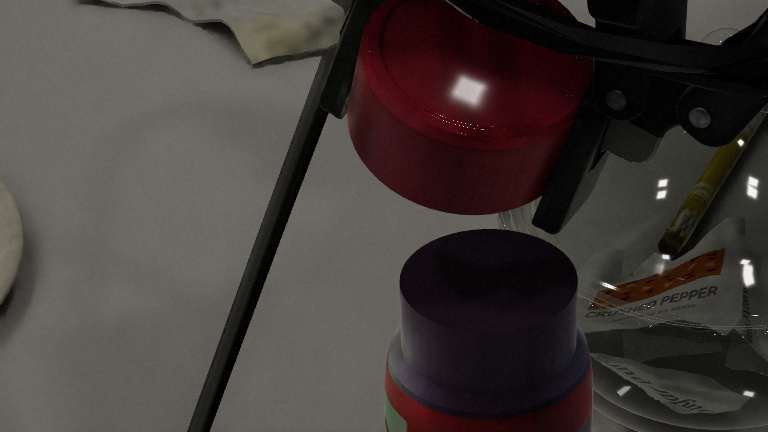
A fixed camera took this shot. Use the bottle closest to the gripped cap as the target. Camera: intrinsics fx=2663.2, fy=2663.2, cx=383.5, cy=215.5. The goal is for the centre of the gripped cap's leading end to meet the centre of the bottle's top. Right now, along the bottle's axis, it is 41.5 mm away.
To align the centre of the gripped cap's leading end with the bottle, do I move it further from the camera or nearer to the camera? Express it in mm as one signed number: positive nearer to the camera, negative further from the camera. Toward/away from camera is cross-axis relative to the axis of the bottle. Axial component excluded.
+1.9
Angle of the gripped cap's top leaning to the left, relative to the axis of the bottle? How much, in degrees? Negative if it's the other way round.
-10
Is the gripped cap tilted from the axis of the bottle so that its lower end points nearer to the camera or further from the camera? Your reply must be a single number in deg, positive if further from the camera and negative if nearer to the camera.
+19
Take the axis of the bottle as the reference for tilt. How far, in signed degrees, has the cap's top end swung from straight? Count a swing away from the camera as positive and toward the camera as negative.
-19°
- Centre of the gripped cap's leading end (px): [460, 126]
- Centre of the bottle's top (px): [488, 279]
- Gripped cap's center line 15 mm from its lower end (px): [471, 85]
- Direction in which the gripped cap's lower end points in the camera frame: [-0.14, 0.59, 0.80]
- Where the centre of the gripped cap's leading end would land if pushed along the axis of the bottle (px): [462, 274]
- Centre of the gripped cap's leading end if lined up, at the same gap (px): [488, 130]
